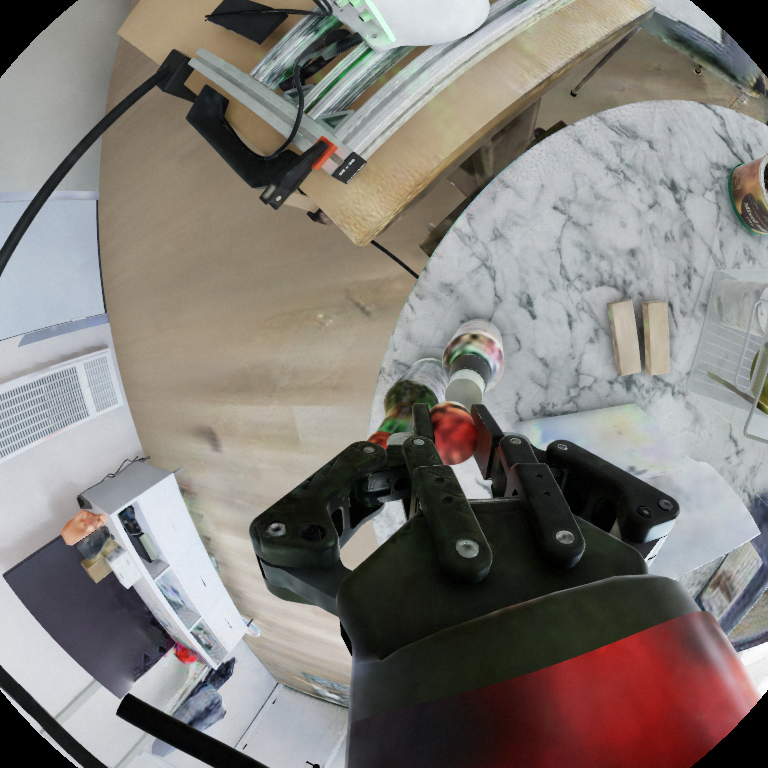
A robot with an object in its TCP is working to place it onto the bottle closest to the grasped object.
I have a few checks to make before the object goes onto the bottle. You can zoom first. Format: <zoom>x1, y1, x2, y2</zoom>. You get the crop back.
<zoom>380, 340, 500, 460</zoom>
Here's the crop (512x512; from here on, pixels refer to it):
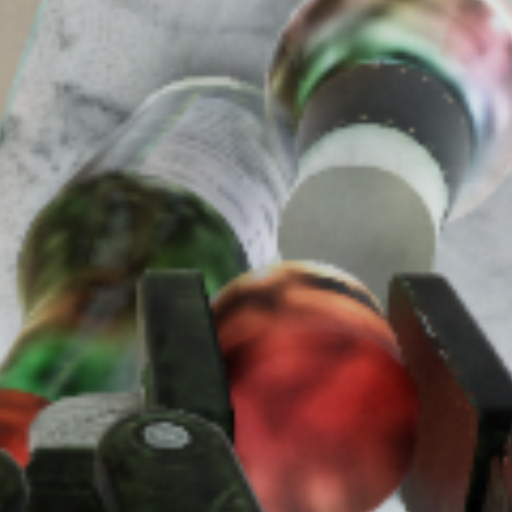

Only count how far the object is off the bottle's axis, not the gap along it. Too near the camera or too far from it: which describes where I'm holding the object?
Too far from it.

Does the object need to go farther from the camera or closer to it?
Closer to the camera, by 8 mm.

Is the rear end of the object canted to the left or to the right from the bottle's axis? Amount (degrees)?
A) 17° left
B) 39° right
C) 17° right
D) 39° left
C

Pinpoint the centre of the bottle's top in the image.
(356, 242)

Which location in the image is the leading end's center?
(288, 357)

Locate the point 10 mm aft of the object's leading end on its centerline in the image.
(301, 395)

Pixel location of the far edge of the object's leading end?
(259, 448)

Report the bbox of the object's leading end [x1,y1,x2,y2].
[184, 260, 390, 449]

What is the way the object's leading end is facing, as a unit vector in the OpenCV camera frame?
[0.02, -0.31, 0.95]

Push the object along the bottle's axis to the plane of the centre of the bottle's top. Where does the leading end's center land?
(312, 291)

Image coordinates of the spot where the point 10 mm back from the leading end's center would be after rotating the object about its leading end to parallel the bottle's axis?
(275, 393)
